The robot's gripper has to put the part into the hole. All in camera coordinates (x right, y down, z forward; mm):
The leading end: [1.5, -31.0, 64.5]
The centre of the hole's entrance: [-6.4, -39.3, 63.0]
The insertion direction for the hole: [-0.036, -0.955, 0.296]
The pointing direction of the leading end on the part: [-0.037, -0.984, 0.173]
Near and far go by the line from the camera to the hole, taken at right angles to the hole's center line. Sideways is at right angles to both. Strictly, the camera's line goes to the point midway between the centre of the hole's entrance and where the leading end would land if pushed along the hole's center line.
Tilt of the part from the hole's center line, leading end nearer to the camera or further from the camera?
Nearer

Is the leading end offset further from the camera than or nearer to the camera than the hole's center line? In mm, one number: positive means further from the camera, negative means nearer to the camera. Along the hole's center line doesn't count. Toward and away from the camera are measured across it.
+3.8

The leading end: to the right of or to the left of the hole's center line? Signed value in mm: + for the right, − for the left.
+7.7
